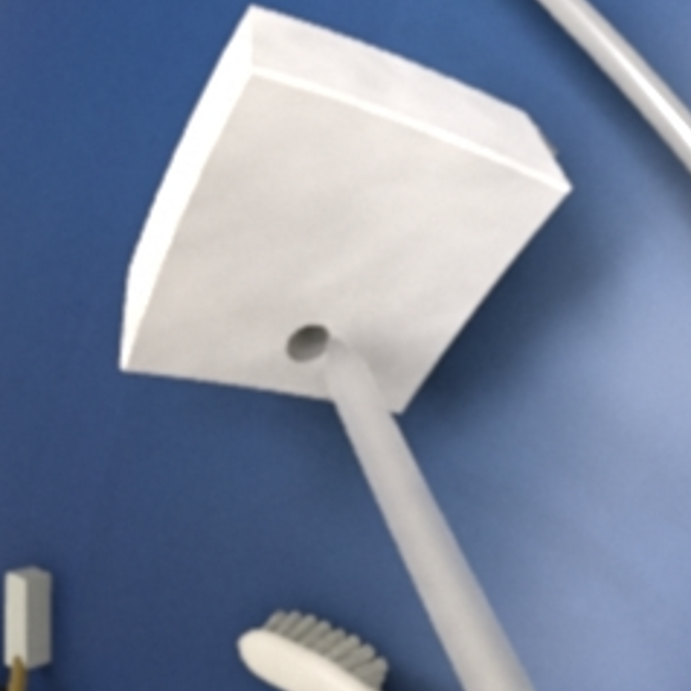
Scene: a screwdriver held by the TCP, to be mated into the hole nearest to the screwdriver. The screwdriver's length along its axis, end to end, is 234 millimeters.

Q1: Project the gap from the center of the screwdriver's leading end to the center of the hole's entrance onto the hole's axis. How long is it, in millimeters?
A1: 1.5 mm
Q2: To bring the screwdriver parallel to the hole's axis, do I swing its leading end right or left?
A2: Right
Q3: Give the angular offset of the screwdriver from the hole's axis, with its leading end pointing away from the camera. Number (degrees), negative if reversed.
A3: 10
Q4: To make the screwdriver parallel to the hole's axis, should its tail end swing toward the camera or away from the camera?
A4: Away
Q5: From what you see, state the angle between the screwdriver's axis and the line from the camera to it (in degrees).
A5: 31 degrees
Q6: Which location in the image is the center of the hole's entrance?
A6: (308, 343)
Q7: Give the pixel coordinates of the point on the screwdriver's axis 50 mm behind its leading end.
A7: (441, 558)
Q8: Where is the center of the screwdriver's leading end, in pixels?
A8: (331, 342)
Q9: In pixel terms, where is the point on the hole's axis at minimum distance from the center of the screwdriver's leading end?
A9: (309, 349)
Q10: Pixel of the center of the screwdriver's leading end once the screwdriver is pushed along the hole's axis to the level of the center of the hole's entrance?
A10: (330, 336)
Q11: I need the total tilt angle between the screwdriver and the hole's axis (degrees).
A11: 12 degrees
